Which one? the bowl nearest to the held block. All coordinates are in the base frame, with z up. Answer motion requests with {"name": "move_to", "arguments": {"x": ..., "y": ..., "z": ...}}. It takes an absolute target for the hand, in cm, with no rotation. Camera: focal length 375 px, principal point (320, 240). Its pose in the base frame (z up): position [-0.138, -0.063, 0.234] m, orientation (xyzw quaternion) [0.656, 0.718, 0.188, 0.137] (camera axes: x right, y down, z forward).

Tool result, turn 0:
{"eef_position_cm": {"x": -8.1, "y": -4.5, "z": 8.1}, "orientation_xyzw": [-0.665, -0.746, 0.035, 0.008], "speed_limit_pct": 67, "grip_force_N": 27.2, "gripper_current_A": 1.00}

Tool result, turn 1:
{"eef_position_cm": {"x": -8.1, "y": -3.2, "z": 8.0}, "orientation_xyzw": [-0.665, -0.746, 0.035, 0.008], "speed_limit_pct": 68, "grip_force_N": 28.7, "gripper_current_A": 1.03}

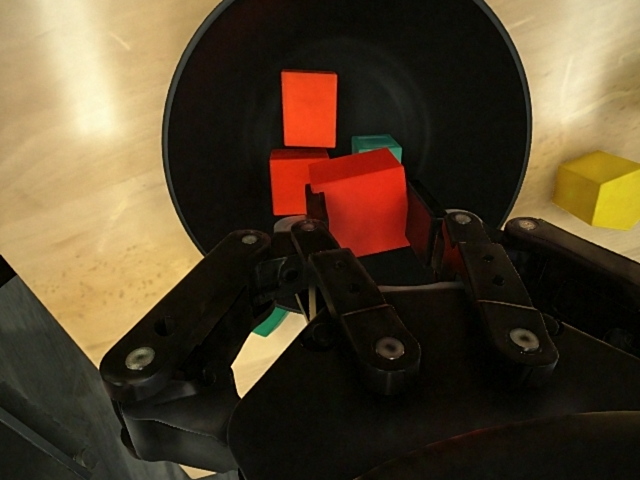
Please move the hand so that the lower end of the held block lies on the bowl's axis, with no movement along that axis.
{"name": "move_to", "arguments": {"x": -8.9, "y": -3.5, "z": 8.0}}
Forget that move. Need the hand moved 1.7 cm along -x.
{"name": "move_to", "arguments": {"x": -9.8, "y": -3.2, "z": 8.0}}
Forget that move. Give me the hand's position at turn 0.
{"x": -8.1, "y": -4.5, "z": 8.1}
